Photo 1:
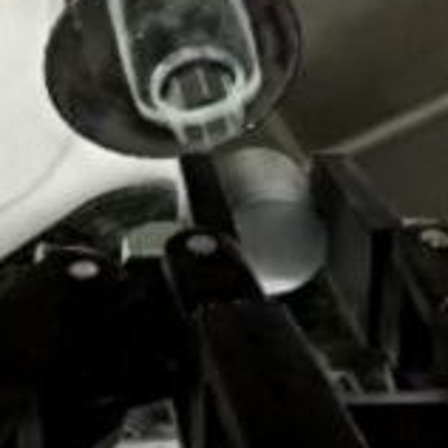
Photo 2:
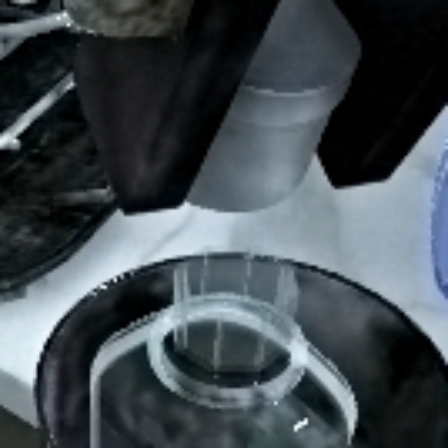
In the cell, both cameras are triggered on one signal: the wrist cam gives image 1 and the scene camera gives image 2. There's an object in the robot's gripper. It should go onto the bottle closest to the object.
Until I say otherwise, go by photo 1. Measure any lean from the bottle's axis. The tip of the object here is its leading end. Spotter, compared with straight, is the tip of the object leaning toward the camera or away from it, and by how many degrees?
Away from the camera, 14°
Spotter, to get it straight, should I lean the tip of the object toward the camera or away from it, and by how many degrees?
Toward the camera, 14°
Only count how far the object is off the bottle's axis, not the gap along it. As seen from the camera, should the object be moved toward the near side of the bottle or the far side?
near
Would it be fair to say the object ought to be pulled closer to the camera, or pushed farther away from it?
pulled
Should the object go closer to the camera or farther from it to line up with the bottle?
Closer
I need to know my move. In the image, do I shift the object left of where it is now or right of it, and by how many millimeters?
Left of it, 4.9 mm
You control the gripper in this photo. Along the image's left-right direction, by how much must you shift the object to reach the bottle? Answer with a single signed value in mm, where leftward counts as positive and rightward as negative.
+4.9 mm
